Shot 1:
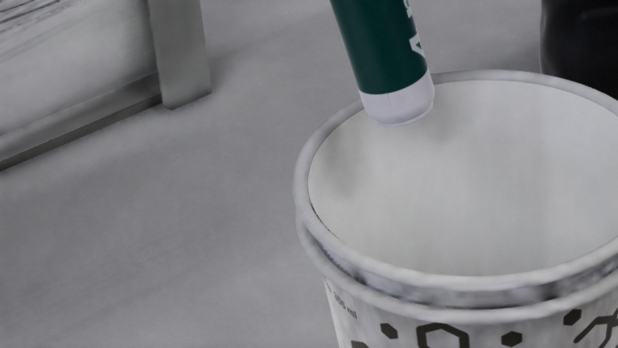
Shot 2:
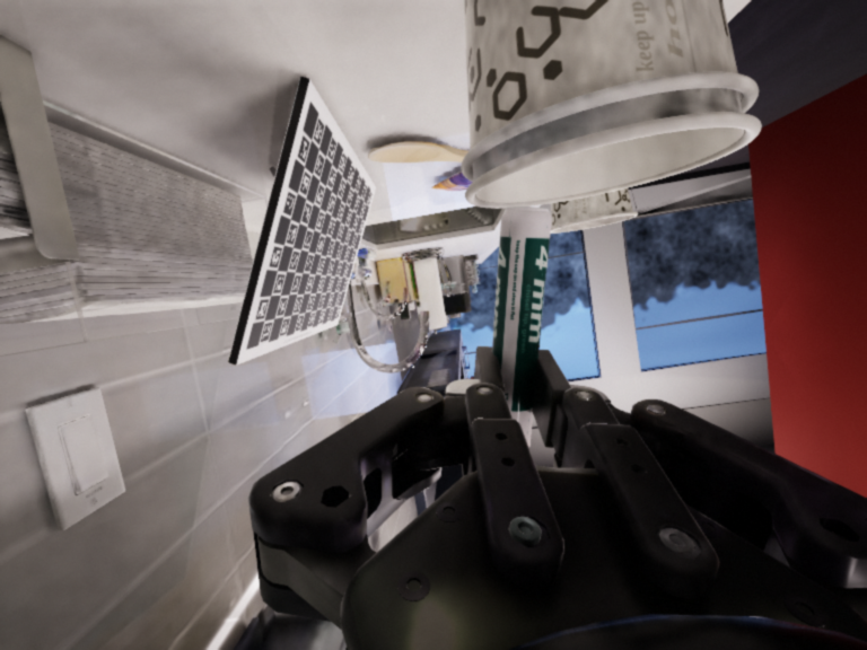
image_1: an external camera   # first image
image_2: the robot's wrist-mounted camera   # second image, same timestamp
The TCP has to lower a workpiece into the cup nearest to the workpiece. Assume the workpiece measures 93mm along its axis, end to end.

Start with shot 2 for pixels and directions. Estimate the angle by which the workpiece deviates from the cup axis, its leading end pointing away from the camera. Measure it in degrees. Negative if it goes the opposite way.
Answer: -4

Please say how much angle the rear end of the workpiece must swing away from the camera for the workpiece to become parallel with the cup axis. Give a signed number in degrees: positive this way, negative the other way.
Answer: -4

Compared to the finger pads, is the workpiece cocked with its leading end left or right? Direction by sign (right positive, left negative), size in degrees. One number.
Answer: -1

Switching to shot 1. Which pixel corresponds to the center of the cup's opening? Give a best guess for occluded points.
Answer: [476, 167]

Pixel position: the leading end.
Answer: [403, 111]

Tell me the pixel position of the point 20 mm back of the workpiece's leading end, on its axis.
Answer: [381, 40]

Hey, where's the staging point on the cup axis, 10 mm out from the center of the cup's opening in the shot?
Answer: [475, 132]

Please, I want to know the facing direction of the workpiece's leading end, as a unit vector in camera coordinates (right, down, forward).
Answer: [0.29, 0.83, 0.47]

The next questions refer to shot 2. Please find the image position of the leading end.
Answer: [526, 208]

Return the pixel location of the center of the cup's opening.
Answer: [595, 176]

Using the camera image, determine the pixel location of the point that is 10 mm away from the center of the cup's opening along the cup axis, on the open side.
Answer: [598, 206]

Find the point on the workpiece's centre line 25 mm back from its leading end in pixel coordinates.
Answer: [521, 277]

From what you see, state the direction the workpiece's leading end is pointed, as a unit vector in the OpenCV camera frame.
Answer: [0.03, -0.97, -0.22]

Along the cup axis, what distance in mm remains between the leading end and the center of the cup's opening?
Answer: 6.0 mm

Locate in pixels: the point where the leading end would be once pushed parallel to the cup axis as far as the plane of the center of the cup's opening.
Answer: [524, 191]

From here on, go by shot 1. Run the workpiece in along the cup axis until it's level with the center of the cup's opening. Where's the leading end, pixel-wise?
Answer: [404, 132]
